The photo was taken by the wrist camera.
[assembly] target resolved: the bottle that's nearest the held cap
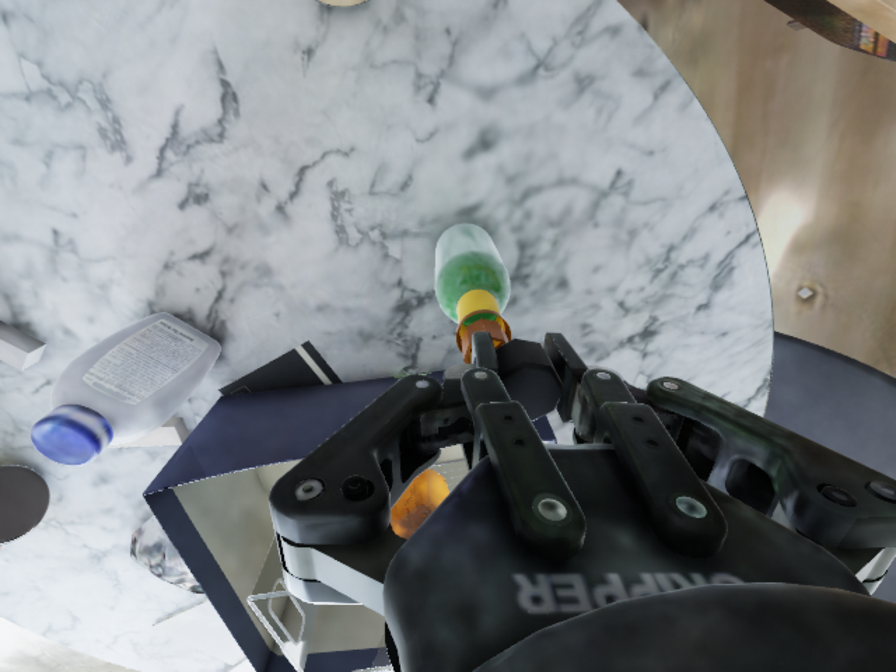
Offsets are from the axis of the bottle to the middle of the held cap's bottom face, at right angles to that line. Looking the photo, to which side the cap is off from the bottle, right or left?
Right
